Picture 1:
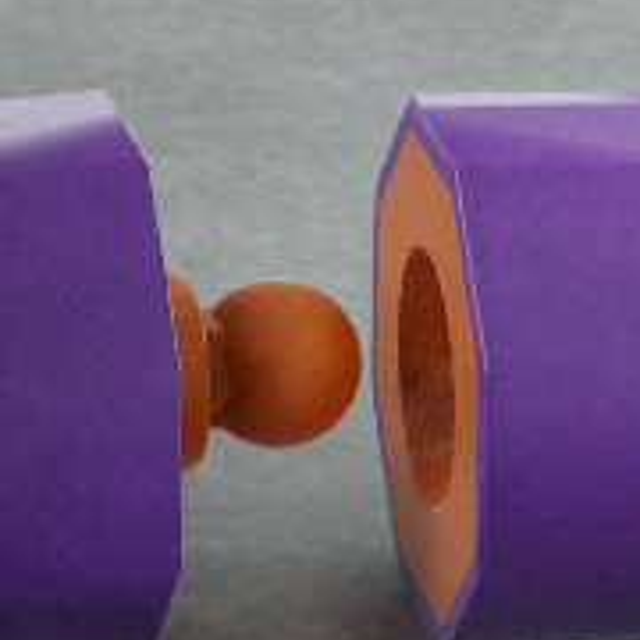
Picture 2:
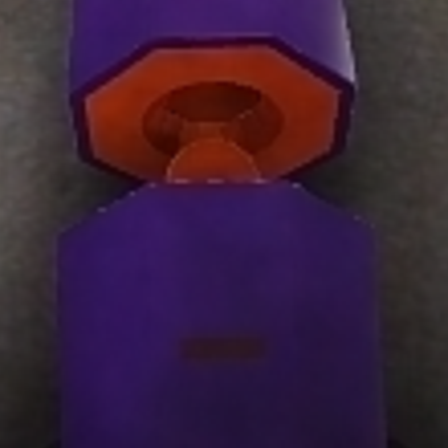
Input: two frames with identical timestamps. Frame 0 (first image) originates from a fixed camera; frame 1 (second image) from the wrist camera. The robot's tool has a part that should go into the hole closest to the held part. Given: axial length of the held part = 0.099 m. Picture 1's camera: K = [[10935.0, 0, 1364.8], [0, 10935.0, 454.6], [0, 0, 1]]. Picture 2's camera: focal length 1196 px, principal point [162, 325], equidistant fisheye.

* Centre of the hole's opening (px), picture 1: [427, 377]
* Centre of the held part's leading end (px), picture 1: [360, 357]
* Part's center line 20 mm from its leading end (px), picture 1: [54, 380]
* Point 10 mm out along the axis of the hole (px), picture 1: [275, 388]
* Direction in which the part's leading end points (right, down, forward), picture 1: [0.96, -0.08, 0.28]
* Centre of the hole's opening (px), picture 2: [212, 123]
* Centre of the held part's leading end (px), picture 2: [210, 146]
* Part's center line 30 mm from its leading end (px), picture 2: [220, 383]
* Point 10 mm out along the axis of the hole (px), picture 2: [215, 194]
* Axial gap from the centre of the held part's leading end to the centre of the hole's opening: 4.4 mm
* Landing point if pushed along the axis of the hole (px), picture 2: [209, 116]
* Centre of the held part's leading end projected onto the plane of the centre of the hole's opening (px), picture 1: [426, 352]
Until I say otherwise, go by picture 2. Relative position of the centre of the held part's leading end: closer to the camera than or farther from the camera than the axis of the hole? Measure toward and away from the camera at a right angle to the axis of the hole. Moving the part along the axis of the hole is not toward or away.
Closer
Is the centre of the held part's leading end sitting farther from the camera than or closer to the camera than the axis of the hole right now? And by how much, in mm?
Closer, 1.6 mm
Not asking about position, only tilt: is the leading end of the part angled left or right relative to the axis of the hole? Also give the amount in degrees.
Right, 0.1°
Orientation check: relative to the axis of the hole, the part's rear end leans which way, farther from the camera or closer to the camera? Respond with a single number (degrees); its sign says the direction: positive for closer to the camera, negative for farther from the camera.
-0.2
